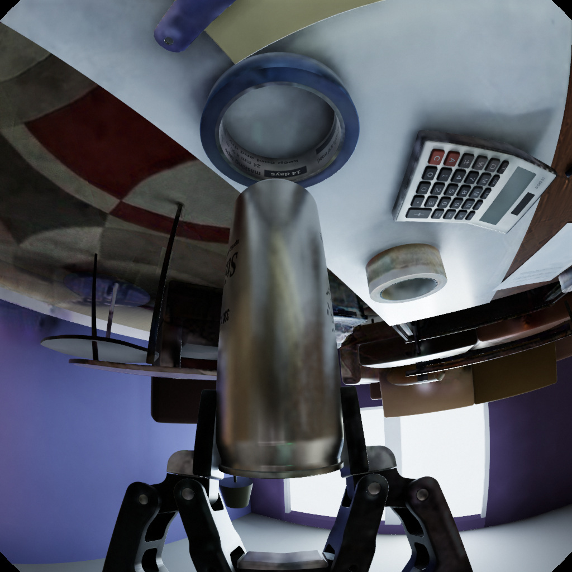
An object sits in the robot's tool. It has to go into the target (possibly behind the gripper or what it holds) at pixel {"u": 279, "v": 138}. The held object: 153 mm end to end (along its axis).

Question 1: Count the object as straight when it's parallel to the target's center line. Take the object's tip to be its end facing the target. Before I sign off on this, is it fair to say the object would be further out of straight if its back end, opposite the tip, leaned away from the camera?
No
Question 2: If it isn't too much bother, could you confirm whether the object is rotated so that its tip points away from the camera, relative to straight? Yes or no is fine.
Yes
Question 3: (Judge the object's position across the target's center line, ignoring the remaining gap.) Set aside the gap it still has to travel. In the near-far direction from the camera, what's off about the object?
It's too far from the camera.
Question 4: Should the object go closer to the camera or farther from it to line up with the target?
Closer
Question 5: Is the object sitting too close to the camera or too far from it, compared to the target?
Too far
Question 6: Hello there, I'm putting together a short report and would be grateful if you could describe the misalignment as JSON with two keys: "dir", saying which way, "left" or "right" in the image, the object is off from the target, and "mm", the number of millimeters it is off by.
{"dir": "left", "mm": 4.1}
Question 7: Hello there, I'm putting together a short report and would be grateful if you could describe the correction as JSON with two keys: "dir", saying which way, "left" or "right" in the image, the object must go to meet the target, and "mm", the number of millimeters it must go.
{"dir": "right", "mm": 4.1}
